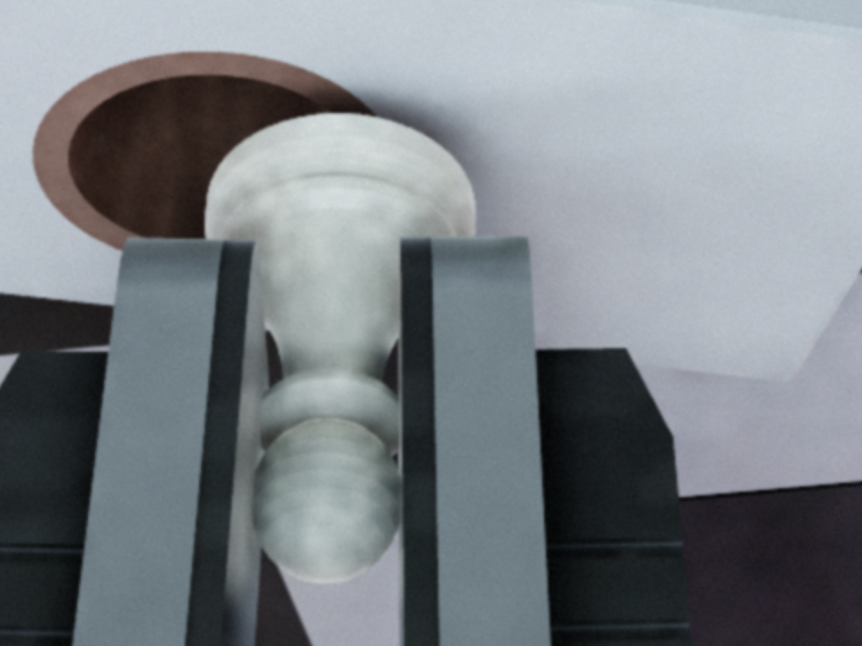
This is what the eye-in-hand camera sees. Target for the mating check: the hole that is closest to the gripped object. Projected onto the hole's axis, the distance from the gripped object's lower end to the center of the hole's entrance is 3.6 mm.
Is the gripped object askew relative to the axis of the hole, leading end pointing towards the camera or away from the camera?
Away
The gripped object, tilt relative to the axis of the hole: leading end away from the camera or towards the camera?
Away
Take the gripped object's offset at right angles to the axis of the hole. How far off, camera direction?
2.1 mm too close to the camera.
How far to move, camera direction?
2.1 mm away from the camera.
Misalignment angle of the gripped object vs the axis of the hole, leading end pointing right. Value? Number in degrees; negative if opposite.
1
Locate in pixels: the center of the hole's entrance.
(215, 166)
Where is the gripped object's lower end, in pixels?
(341, 199)
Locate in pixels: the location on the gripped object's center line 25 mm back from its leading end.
(323, 555)
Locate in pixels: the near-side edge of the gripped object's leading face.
(349, 105)
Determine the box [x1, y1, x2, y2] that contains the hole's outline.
[68, 75, 360, 250]
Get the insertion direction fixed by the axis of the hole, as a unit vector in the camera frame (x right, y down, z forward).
[-0.02, -0.72, 0.70]
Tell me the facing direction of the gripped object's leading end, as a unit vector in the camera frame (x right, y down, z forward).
[-0.01, -0.63, 0.77]
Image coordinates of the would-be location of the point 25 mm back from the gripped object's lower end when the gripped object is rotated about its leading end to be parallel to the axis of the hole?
(331, 585)
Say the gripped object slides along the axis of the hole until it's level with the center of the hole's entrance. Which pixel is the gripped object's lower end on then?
(343, 151)
